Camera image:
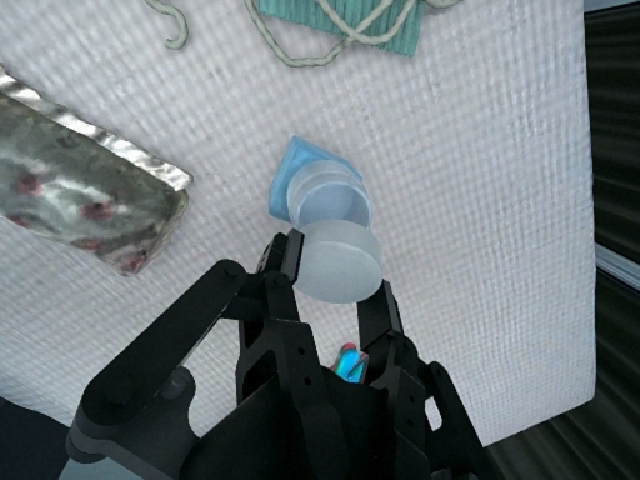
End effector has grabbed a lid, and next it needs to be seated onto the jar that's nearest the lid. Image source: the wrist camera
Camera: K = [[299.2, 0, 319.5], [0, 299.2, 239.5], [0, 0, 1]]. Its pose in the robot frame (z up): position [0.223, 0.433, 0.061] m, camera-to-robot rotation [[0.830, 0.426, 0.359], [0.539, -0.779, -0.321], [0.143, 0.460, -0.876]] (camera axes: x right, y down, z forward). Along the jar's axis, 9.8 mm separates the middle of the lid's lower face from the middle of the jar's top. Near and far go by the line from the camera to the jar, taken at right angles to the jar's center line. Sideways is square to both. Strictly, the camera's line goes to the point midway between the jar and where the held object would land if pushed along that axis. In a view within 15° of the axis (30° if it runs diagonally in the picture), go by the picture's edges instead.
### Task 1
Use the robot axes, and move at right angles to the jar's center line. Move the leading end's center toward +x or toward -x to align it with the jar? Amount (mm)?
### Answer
9 mm -x
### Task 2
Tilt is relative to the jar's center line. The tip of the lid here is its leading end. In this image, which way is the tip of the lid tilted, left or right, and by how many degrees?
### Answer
Right, 21 degrees
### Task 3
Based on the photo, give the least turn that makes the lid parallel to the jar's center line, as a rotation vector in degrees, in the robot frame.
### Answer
[-23, 5, 0]
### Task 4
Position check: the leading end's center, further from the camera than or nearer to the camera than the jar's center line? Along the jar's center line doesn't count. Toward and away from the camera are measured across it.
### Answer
Further
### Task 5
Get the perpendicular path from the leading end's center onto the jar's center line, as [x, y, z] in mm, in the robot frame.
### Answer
[-8.7, 13.3, 0.0]
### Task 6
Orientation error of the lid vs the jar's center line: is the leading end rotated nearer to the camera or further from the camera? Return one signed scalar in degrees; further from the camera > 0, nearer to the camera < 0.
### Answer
-10
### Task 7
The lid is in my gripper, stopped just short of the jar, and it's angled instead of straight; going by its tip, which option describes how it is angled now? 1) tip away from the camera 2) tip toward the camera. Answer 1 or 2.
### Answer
2
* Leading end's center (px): (337, 252)
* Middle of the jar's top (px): (334, 219)
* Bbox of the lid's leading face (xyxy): [293, 218, 382, 279]
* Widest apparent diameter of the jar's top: 80 px
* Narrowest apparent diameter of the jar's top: 71 px
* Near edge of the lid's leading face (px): (319, 219)
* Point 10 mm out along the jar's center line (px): (337, 226)
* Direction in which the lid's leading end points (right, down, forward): [0.15, -0.69, 0.71]
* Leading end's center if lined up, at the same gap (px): (337, 226)
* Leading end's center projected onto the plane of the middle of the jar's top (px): (333, 244)
